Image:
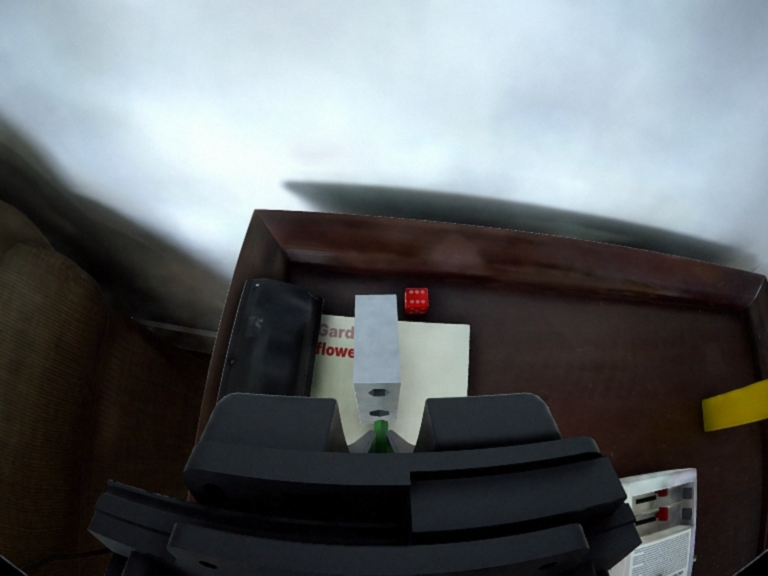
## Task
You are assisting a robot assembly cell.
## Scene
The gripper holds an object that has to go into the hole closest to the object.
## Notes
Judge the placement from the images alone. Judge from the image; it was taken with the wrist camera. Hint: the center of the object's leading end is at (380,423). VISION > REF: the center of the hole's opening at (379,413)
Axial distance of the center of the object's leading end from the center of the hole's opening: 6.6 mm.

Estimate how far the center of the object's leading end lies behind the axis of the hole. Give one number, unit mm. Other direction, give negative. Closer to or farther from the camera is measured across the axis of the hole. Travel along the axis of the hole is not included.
-4.6

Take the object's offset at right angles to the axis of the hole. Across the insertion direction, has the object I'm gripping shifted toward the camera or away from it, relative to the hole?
It has shifted toward the camera.

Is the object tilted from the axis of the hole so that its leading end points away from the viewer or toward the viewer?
away

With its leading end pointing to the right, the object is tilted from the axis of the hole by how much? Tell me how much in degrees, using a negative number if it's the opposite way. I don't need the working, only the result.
+1

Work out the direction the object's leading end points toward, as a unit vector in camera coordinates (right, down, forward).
[-0.01, -0.62, 0.78]

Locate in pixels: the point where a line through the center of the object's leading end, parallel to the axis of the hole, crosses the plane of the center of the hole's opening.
(380,410)

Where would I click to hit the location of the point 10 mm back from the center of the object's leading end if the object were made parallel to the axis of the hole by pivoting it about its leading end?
(381,442)
